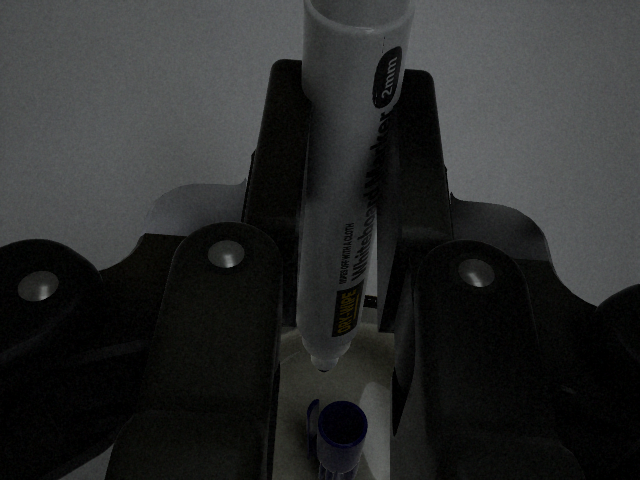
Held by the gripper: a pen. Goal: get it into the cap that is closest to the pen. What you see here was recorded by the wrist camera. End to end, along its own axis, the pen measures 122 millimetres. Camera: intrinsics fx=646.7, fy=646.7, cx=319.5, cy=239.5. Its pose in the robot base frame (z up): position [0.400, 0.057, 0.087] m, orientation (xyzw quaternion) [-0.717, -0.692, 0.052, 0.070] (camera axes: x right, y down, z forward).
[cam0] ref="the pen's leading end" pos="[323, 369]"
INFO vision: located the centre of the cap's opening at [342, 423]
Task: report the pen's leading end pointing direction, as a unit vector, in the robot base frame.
[0.43, -0.03, -0.90]
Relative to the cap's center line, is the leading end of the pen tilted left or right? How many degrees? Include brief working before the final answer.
Leading end at [323, 369]
50 mm back along its center line: [333, 270]
If it were straight, that would be at [332, 258]
The difference has a component of 2.5 px right
At about 4.72 px/mm, that's 2.5 / 4.72 = 0.5 mm
Its back end leans asin(0.5 / 50) = 1° that way, so its leading end points left
So: 1° left
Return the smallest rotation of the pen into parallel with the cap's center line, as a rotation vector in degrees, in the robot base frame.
[0, -3, 0]
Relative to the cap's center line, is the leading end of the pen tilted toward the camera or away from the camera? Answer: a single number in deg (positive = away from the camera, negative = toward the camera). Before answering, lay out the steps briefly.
If it were straight, the pen would be seen about 28° from end-on
It's seen about 24° from end-on
Its back end leans 28 - 24 = 4° toward the camera, so its leading end points away from the camera
So: 4
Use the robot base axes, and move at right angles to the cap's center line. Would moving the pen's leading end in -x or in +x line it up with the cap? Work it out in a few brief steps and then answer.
Move right ≈ 7.4 mm, along [0.15, 0.99, 0.05]
Move away from the camera ≈ -0.1 mm, along [-0.86, 0.16, -0.48]
x: 7.4 × 0.15 + -0.1 × -0.86 = 1.2 mm
So: +x
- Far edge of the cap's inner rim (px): [344, 403]
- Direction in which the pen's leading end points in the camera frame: [-0.04, 0.58, 0.81]
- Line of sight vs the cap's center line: 23°
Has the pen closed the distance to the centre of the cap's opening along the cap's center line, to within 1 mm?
No
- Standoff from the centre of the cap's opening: 33.5 mm
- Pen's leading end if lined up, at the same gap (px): [350, 373]
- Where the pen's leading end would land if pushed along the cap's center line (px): [319, 420]
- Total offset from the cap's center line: 7.4 mm
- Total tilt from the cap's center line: 3°
